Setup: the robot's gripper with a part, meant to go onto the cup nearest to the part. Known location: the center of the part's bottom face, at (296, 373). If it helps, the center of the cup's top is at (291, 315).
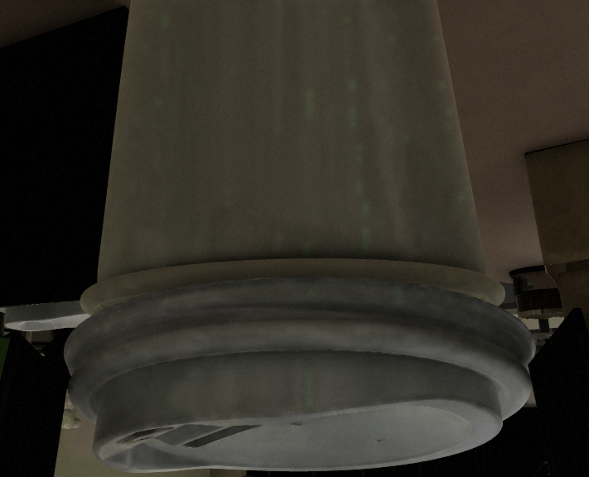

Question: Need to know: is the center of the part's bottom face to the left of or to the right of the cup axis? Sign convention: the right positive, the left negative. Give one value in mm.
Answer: 1

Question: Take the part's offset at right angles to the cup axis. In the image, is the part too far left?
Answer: No

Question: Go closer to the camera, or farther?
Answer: Farther.

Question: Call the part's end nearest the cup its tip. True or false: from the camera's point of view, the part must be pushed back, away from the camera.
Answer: True

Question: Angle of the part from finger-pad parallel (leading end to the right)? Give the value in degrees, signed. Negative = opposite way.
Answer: 0.4

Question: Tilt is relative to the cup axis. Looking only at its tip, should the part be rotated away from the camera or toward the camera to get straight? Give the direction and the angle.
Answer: Toward the camera, 16.3°

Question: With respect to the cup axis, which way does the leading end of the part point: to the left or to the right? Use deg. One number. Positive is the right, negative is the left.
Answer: 0.3

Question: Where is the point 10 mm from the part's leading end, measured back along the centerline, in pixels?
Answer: (297, 422)

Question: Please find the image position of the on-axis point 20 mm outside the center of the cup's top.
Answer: (293, 408)

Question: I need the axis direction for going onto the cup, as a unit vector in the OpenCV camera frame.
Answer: [-0.02, -0.97, 0.24]

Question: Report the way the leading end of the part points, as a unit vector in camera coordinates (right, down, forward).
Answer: [0.00, -0.87, 0.50]

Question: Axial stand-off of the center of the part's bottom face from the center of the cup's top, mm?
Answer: 13 mm

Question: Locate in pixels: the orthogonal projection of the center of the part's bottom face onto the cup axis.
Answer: (293, 373)

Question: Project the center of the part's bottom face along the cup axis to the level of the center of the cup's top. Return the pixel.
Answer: (294, 312)
